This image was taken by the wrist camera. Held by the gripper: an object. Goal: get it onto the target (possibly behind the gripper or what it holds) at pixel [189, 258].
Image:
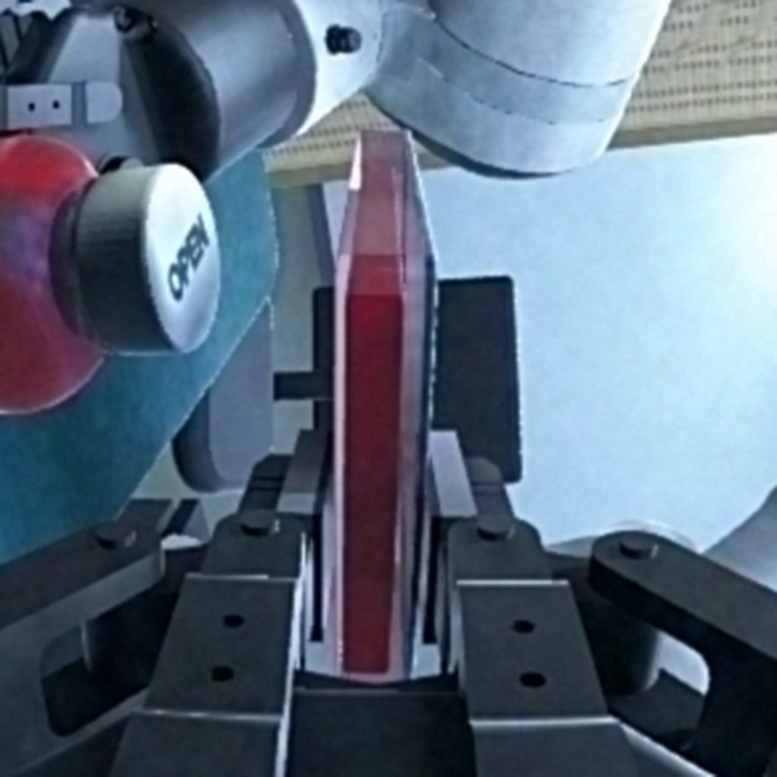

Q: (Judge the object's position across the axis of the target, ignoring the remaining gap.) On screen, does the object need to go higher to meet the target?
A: Yes

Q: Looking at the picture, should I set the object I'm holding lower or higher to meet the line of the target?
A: higher

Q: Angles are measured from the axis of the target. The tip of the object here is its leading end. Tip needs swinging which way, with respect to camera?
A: Away from the camera.

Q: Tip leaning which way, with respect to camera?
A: Toward the camera.

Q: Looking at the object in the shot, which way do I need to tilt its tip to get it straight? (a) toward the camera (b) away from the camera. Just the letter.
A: b

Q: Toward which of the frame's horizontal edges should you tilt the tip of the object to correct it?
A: Toward the bottom edge

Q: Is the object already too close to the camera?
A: No

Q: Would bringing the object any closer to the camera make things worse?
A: No

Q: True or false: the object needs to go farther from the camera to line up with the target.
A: False
